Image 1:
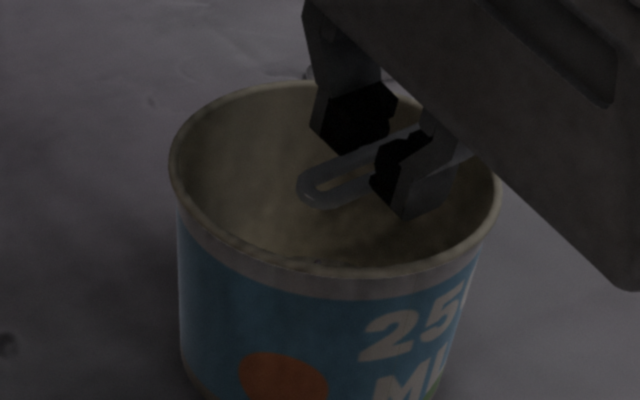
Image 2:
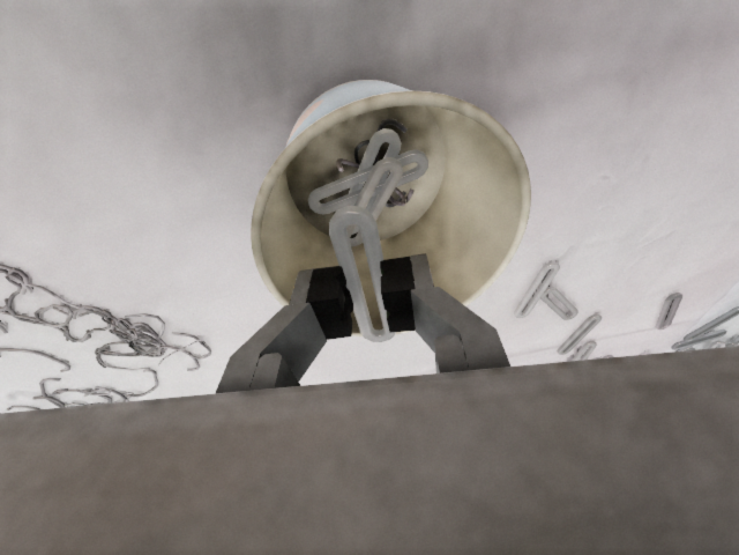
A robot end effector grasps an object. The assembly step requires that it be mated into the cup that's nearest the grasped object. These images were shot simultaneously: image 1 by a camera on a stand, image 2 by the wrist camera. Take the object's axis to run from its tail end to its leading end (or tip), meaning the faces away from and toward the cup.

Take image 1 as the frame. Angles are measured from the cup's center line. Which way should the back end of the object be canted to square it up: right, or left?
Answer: It should be canted left.

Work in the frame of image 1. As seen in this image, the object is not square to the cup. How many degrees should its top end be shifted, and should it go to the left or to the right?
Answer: 5 degrees, to the left

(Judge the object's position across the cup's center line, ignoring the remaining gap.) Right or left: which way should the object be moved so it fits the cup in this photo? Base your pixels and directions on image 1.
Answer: left

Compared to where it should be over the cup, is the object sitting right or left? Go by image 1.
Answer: right

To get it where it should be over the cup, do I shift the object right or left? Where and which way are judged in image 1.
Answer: left

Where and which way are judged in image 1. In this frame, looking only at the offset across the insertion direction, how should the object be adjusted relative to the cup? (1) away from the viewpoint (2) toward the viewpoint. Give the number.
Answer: 1

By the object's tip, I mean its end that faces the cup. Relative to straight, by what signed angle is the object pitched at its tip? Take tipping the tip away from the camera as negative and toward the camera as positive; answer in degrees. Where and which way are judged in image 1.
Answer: -8°

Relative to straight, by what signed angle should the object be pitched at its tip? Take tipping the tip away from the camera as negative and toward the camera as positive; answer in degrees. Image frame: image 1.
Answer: +8°
